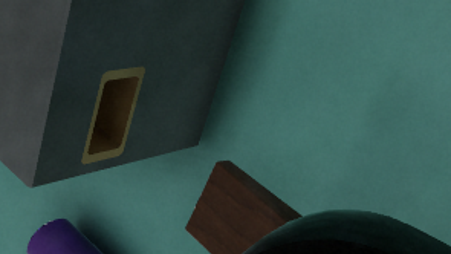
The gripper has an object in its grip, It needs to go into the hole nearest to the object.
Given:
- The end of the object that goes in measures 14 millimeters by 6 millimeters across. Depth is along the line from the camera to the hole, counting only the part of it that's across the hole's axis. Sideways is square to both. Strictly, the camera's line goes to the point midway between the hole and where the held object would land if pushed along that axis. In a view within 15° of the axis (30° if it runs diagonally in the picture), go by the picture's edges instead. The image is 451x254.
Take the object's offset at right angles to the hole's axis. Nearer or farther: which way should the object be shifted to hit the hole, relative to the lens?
Farther
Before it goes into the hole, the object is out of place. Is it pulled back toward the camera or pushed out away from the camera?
Pulled back
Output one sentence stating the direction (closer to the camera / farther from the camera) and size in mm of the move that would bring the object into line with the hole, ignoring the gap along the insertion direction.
Move it 3 mm farther from the camera.
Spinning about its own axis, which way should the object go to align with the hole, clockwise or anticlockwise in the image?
It should go anticlockwise.
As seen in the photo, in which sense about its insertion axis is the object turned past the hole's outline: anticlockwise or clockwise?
clockwise
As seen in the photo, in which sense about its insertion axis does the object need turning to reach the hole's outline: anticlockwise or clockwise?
anticlockwise
